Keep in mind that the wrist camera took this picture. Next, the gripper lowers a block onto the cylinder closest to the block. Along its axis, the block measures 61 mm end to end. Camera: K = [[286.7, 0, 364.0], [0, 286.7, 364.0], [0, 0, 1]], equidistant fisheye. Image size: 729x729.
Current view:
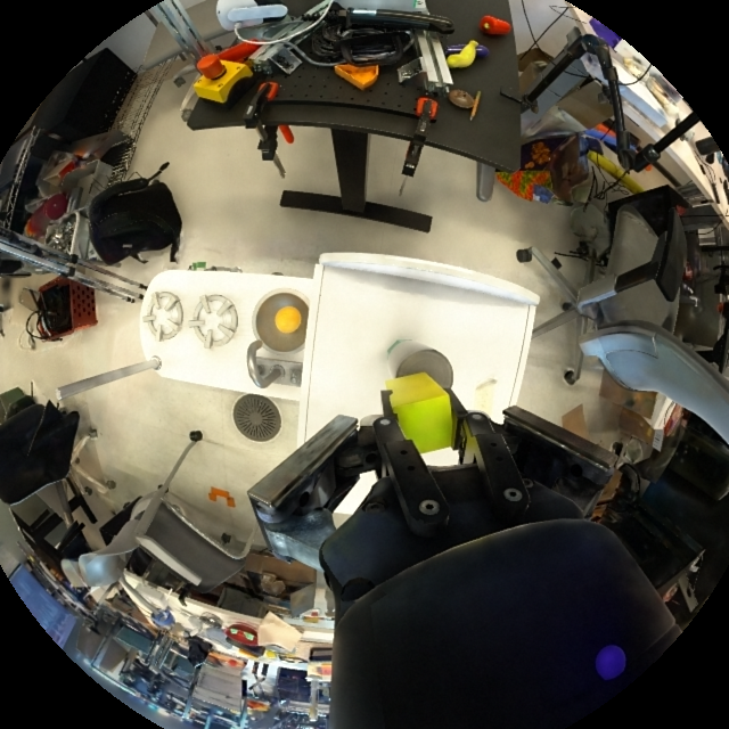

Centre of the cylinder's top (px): (425, 379)
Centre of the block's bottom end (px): (408, 396)
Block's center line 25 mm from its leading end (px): (414, 406)
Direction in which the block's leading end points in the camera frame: [0.00, -0.16, 0.99]
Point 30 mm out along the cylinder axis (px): (436, 391)
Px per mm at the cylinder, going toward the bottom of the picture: 1.3
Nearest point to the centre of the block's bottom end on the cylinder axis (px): (426, 381)
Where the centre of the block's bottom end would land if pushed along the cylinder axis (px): (407, 394)
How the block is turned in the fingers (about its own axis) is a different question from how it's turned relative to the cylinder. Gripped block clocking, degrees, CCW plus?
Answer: +11°
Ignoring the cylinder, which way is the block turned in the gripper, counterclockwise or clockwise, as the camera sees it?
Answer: It's turned counterclockwise in the gripper.
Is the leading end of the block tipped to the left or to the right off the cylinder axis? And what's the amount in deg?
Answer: 1° right
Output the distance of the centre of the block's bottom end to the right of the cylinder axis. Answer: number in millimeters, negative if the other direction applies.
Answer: -12.8
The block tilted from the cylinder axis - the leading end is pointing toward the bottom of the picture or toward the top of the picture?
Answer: Down
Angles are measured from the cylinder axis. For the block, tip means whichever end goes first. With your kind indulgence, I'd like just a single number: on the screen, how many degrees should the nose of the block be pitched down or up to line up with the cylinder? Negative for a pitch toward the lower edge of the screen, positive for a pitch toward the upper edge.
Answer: +2°
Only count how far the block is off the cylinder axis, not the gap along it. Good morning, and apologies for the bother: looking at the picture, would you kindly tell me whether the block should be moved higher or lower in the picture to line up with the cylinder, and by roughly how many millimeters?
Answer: Higher, by 10.9 mm
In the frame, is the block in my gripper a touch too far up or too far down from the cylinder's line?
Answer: down
